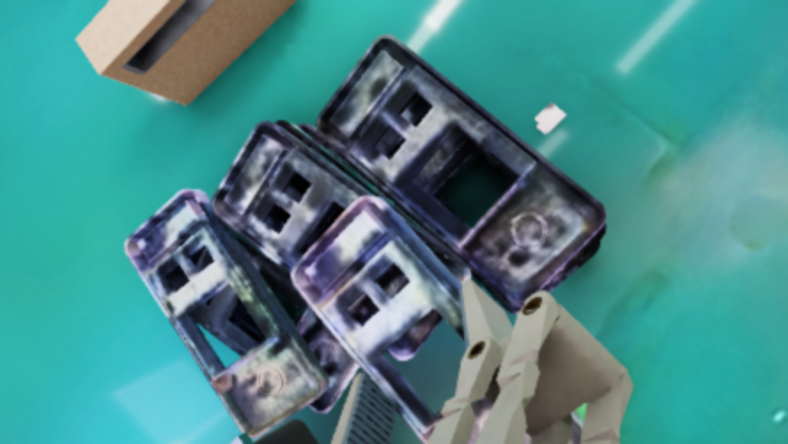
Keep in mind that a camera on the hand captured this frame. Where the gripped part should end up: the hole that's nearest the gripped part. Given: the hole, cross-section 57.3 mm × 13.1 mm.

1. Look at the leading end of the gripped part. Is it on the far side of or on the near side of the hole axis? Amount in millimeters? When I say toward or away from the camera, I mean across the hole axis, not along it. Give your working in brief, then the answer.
Leading end at (329, 232), hole at (173, 29)
Gap along the axis ≈ 132.8 mm
Pushed straight in, it lands at (171, 3)
Its miss has a component of 23.7 px to the near side
Scale that way ≈ 1.57 px/mm
Offset = 23.7 / 1.57 = 15.1 mm
Final answer: near side, 15.1 mm
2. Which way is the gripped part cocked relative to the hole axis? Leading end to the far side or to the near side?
far side
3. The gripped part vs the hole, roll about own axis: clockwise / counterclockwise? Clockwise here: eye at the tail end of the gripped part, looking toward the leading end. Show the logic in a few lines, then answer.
Across its leading end, its midline runs from (295, 268) to (366, 193)
Matched to the hole, that would run from (293, 269) to (368, 194)
So it's rolled about 6° counterclockwise
Final answer: counterclockwise
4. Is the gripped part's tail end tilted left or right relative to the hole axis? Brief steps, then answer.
Leading end at (329, 232)
50 mm back along its center line: (403, 318)
If it were straight, that would be at (393, 325)
The difference has a component of 11.5 px right
At about 2.3 px/mm, that's 11.5 / 2.3 = 5.0 mm
Its tail end leans asin(5.0 / 50) = 6° that way, so its leading end points left
Final answer: right
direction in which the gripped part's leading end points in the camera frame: [-0.65, -0.74, 0.17]
